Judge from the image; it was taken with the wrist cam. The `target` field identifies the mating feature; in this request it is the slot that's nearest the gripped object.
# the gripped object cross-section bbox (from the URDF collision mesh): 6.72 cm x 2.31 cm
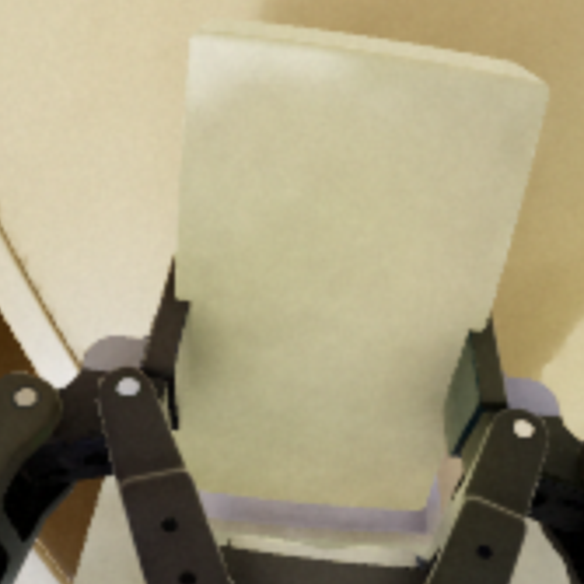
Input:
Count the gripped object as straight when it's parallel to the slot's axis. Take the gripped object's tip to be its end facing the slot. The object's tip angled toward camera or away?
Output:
toward
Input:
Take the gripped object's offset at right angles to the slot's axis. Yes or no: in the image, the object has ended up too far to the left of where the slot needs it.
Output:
Yes
